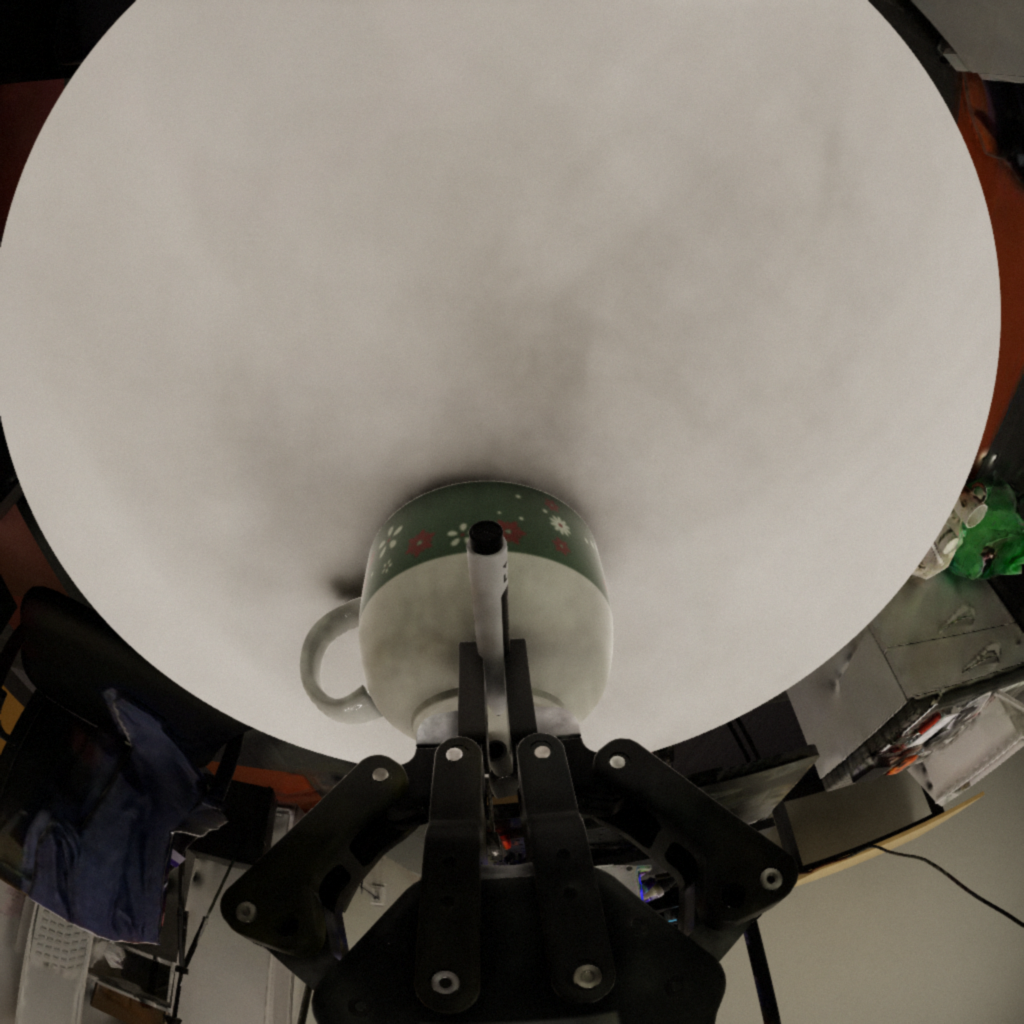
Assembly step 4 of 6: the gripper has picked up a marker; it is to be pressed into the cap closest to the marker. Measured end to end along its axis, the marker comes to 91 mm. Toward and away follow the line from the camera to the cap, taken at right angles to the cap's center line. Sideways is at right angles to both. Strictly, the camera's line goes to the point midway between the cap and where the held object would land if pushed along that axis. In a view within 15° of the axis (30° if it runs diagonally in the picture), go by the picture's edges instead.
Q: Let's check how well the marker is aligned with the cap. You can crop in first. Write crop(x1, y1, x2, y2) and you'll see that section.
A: crop(430, 640, 550, 760)
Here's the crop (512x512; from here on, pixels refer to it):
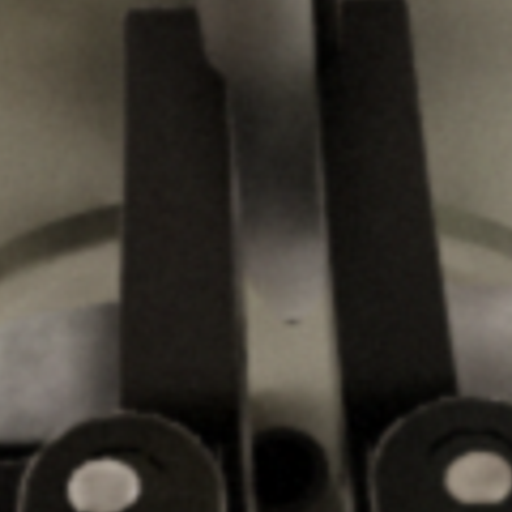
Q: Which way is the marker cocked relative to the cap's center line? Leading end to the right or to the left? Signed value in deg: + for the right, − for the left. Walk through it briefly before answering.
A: Leading end at (292, 322)
30 mm back along its center line: (278, 138)
If it were straight, that would be at (214, 140)
The difference has a component of 59.3 px to the right
At about 13.14 px/mm, that's 59.3 / 13.14 = 4.5 mm
Its tail end leans asin(4.5 / 30) = 9° that way, so its leading end points to the left
Final answer: -9
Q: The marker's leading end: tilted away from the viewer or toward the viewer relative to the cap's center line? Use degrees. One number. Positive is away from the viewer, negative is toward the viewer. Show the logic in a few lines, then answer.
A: Leading end at (292, 322)
30 mm back along its center line: (278, 138)
If it were straight, that would be at (214, 140)
The difference has a component of 21.5 px toward the viewer
At about 10.69 px/mm, that's 21.5 / 10.69 = 2.0 mm
Its tail end leans asin(2.0 / 30) = 4° that way, so its leading end points away from the viewer
Final answer: 4
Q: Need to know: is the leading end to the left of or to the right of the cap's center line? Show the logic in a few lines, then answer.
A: Leading end at (292, 322), cap at (276, 472)
Gap along the axis ≈ 26.7 mm
Pushed straight in, it lands at (347, 447)
Its miss has a component of 74.1 px to the right
Scale that way ≈ 10.35 px/mm
Offset = 74.1 / 10.35 = 7.2 mm
Final answer: right
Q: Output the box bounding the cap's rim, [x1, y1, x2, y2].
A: [239, 438, 314, 506]
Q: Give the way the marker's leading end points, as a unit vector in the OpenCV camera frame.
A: [0.01, 0.77, 0.63]
